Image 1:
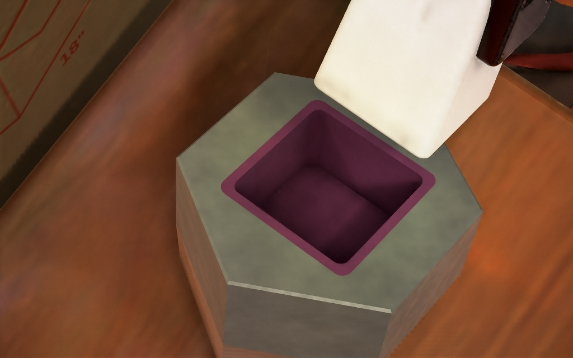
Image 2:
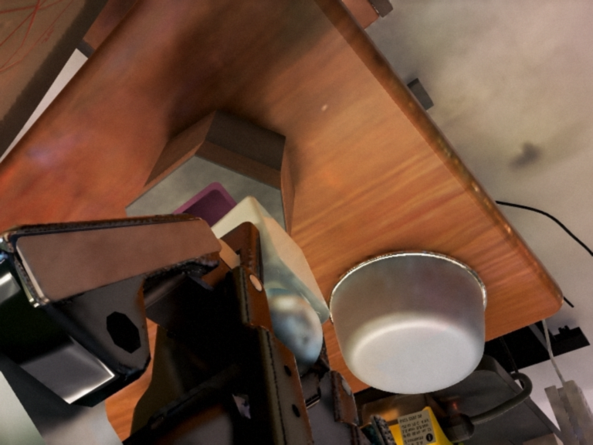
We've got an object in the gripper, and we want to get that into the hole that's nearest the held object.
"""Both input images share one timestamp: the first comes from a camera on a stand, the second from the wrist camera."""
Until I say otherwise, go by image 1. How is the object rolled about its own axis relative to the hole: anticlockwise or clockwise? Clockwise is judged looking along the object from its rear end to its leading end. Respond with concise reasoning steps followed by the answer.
Across its leading end, its midline runs from (346, 54) to (458, 129)
Matched to the hole, that would run from (348, 53) to (456, 130)
So it's rolled about 2° anticlockwise
Answer: Anticlockwise
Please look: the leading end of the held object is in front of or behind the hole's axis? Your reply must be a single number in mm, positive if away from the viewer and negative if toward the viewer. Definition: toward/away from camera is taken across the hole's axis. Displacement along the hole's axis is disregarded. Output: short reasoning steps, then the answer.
Image 1: leading end at (401, 91), hole at (329, 183)
Image 2: leading end at (245, 250), hole at (210, 240)
Let g be the gap along the axis, d the offset away from image 1's camera, and s the offset to the right in image 1
s ≈ 13.5 mm
In image 1 it looks 26.1 mm out along the axis: 0.6 g + 0.8 d - 0.03 s = 26.1
In image 2 it looks -0.5 mm out along the axis: 0.41 g - 0.91 d + 0.09 s = -0.5
Solving: g = 26.0 mm, d = 13.6 mm
Answer: 13.6
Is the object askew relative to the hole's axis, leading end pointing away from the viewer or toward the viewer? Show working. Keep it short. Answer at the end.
If it were straight, the object would be seen about 42° from end-on
It's seen about 50° from end-on
Its rear end leans 50 - 42 = 8° away from the viewer, so its leading end points toward the viewer
Answer: Toward
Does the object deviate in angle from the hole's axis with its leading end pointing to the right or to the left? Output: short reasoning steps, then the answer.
Leading end at (401, 91)
20 mm back along its center line: (427, 33)
If it were straight, that would be at (414, 37)
The difference has a component of 12.0 px to the right
At about 4.16 px/mm, that's 12.0 / 4.16 = 2.9 mm
Its rear end leans asin(2.9 / 20) = 8° that way, so its leading end points to the left
Answer: Left
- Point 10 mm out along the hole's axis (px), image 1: (333, 160)
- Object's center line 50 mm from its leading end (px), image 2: (265, 306)
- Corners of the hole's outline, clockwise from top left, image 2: (153, 233), (215, 187), (266, 247), (206, 290)
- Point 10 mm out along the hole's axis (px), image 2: (208, 249)
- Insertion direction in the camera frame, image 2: [-0.04, -0.36, 0.93]
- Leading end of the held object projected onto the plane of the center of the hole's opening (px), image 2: (249, 227)
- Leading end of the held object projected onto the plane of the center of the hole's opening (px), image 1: (387, 153)
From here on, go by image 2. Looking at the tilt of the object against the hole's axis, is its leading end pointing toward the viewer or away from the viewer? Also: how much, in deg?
Away, 6 degrees
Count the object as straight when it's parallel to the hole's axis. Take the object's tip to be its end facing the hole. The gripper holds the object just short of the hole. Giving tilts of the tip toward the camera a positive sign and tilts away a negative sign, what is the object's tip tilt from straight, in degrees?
-6°
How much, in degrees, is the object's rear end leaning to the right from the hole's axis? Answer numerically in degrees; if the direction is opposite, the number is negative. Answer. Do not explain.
9
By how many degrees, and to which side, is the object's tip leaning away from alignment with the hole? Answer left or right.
9 degrees, left
